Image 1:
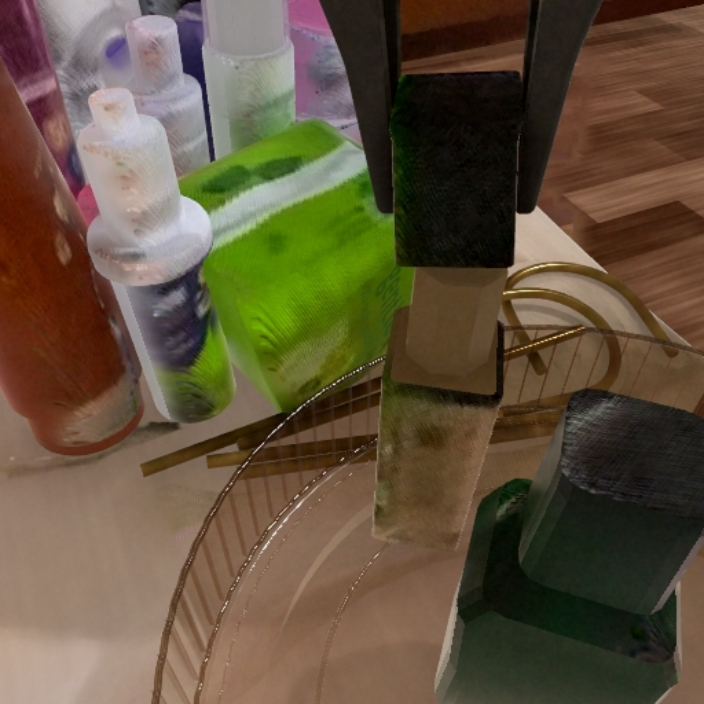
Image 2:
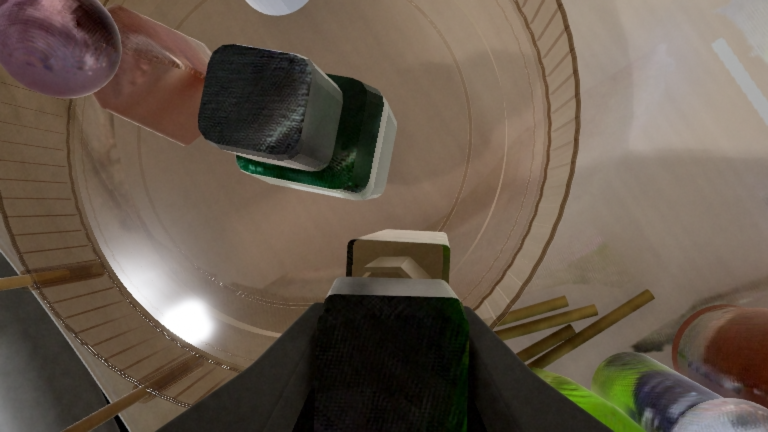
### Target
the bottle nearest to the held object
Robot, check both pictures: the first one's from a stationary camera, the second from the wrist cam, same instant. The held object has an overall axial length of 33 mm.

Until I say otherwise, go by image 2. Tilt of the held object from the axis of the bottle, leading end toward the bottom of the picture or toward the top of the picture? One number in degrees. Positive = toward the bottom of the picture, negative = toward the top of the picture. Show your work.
Leading end at (389, 342)
30 mm back along its center line: (391, 381)
If it were straight, that would be at (370, 383)
The difference has a component of 2.2 px toward the top of the picture
At about 5.48 px/mm, that's 2.2 / 5.48 = 0.4 mm
Its back end leans asin(0.4 / 30) = 1° that way, so its leading end points toward the bottom of the picture
So: 1

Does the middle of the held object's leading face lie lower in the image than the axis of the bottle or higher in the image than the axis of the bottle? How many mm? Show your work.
Leading end at (389, 342), bottle at (383, 311)
Gap along the axis ≈ 3.7 mm
Pushed straight on, it lands at (391, 339)
Its miss has a component of 27.8 px toward the bottom of the picture
Scale that way ≈ 4.04 px/mm
Offset = 27.8 / 4.04 = 6.9 mm
So: lower, 6.9 mm
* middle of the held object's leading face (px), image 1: (456, 228)
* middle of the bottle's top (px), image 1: (461, 258)
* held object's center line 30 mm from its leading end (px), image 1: (457, 112)
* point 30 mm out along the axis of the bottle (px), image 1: (481, 143)
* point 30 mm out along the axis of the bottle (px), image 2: (363, 340)
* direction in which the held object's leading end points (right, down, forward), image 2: [0.00, 0.01, 1.00]
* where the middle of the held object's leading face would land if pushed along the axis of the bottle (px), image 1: (454, 241)
